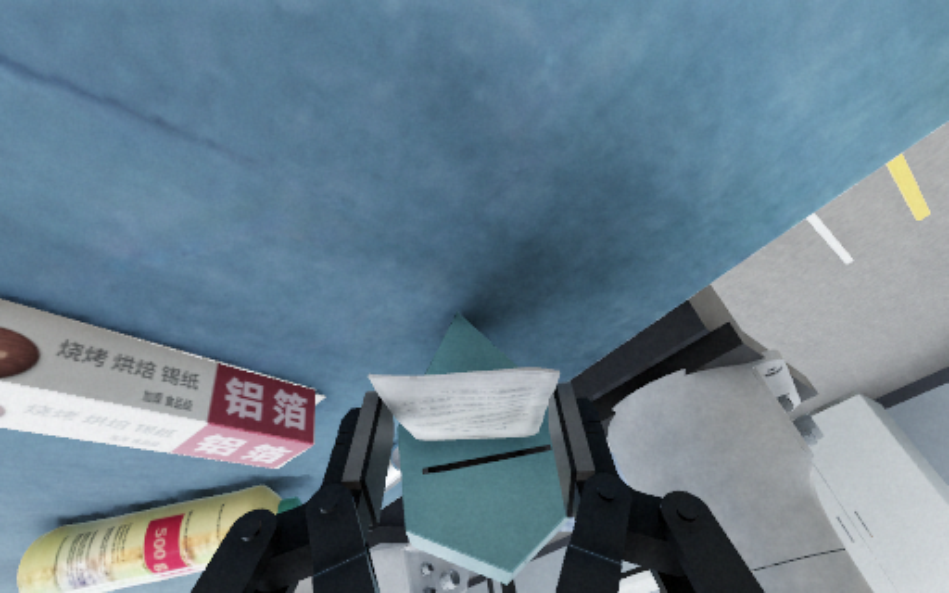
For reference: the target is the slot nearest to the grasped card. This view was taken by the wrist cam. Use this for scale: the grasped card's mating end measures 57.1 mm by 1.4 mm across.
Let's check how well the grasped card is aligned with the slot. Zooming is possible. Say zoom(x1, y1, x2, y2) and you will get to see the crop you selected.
zoom(290, 250, 570, 530)
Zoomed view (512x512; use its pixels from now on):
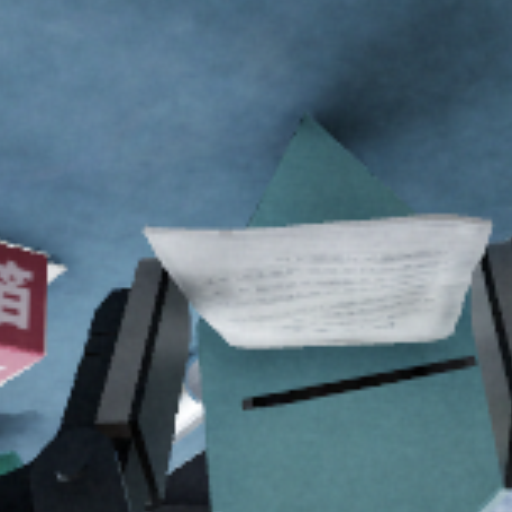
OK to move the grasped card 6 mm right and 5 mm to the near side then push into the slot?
Not yet. Tilt the grasped card's back end 2° right and 12° to the far side, pivoting on its leading end. Turn it 9° counterclockwise, as seen from its back end. Then make that move, and push it straight in.
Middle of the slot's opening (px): (361, 383)
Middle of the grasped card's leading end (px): (340, 343)
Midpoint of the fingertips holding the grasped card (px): (327, 292)
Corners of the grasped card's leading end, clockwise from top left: (250, 344), (431, 337), (432, 341), (250, 348)
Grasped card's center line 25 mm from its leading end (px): (336, 322)
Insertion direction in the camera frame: [-0.01, 0.64, 0.77]
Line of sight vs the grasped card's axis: 11°
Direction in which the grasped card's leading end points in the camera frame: [0.05, 0.46, 0.89]
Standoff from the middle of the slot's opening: 13 mm
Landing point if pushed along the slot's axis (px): (340, 362)
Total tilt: 12°
